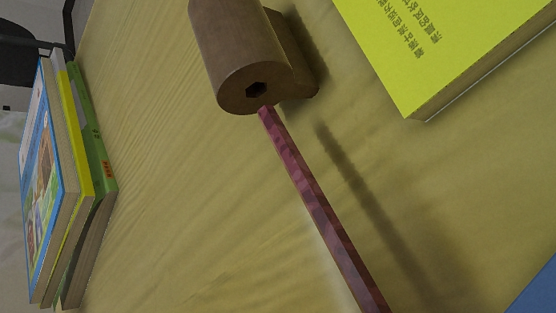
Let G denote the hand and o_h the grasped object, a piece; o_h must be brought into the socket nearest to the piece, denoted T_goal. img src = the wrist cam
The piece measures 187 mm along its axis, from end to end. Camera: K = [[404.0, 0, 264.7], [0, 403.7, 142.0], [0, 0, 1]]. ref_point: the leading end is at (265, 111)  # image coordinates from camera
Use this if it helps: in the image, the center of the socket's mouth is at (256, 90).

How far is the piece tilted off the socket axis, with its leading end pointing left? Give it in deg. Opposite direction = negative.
5

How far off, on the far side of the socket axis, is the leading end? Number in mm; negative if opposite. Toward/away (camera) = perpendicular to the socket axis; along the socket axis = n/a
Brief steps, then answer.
Leading end at (265, 111), socket at (256, 90)
Gap along the axis ≈ 8.8 mm
Pushed straight in, it lands at (258, 93)
Its miss has a component of 3.8 px away from the camera
Scale that way ≈ 1.57 px/mm
Offset = 3.8 / 1.57 = 2.4 mm
Final answer: 2.4

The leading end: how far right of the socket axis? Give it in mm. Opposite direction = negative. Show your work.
Leading end at (265, 111), socket at (256, 90)
Gap along the axis ≈ 8.8 mm
Pushed straight in, it lands at (258, 93)
Its miss has a component of 0.4 px right
Scale that way ≈ 2.64 px/mm
Offset = 0.4 / 2.64 = 0.2 mm
Final answer: 0.2

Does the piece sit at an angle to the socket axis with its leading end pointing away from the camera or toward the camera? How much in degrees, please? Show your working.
Leading end at (265, 111)
50 mm back along its center line: (327, 223)
If it were straight, that would be at (315, 236)
The difference has a component of 5.5 px toward the camera
At about 0.88 px/mm, that's 5.5 / 0.88 = 6.2 mm
Its tail end leans asin(6.2 / 50) = 7° that way, so its leading end points away from the camera
Final answer: away, 7 degrees

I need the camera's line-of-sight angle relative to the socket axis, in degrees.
53 degrees

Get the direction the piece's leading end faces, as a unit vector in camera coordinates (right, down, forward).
[-0.37, -0.71, 0.59]
